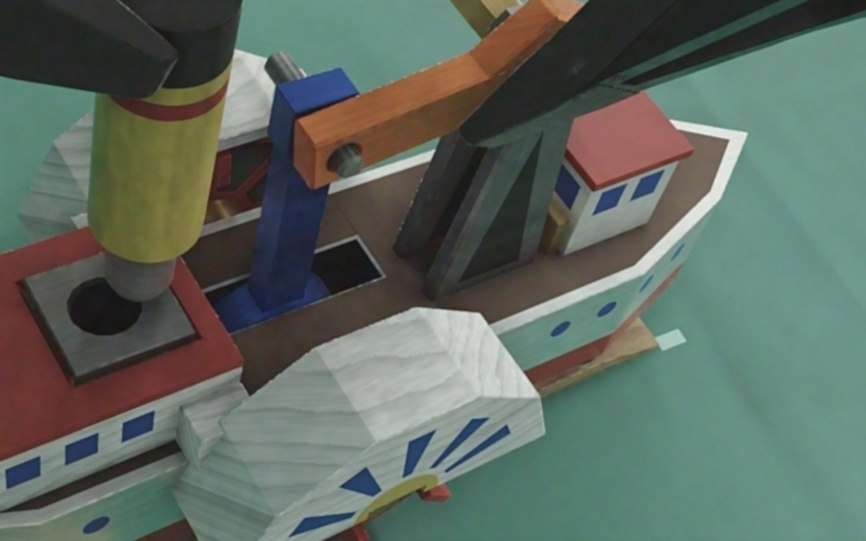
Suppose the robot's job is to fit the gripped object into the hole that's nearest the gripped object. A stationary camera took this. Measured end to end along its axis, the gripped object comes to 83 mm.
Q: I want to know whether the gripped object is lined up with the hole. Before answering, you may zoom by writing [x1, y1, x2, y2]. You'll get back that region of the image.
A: [0, 120, 300, 420]
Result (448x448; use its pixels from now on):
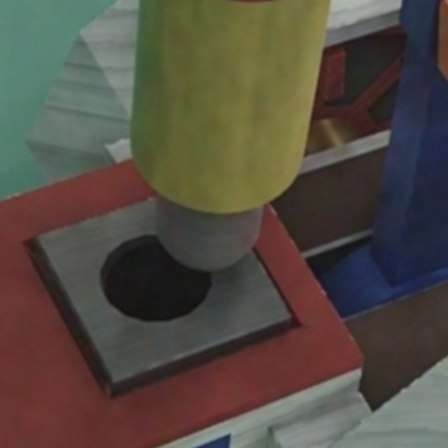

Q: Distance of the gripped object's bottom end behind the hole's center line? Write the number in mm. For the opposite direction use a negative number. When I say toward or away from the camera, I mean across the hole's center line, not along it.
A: 5.4

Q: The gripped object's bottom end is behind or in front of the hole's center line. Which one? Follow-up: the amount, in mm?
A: 5.4 mm behind

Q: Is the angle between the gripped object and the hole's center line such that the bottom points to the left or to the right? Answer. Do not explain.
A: Left

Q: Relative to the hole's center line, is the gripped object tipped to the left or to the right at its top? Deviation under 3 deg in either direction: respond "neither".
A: neither

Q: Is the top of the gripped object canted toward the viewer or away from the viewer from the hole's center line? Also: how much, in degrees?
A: 2.5 deg toward

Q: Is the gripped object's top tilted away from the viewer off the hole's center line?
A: No

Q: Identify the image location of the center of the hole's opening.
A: (156,277)

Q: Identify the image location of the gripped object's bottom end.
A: (205,235)

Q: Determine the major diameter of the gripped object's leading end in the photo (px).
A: 95

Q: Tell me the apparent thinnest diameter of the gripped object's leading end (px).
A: 77

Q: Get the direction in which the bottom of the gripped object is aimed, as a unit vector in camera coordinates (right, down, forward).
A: [-0.24, 0.57, 0.79]

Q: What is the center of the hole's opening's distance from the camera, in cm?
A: 29.0 cm

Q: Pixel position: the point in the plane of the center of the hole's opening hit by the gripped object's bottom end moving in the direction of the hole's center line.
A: (205,247)

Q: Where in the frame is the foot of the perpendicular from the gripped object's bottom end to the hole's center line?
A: (156,265)
